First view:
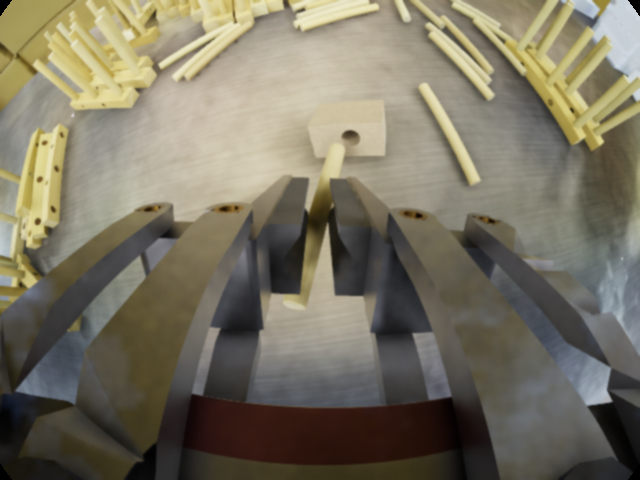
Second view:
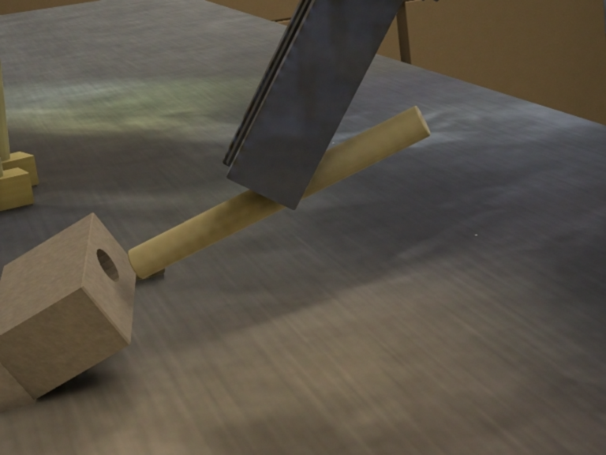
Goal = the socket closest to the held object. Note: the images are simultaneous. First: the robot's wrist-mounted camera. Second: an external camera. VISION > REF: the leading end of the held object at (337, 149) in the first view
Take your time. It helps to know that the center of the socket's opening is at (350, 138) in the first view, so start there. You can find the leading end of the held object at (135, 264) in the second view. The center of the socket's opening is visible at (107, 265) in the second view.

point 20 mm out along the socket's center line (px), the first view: (346, 157)
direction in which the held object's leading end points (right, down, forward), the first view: [0.21, -0.83, 0.52]
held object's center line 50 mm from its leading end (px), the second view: (287, 188)
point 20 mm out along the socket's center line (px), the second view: (164, 232)
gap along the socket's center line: 0.94 cm
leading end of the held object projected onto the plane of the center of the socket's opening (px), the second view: (109, 280)
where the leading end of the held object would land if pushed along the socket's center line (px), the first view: (339, 140)
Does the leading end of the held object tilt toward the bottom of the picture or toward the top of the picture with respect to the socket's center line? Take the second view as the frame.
up
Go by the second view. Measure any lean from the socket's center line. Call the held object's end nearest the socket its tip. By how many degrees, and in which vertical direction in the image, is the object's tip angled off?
4° up
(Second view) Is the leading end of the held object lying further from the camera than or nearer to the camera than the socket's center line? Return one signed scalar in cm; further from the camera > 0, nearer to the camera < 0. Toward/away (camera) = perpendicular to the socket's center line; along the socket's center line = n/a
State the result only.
-0.58
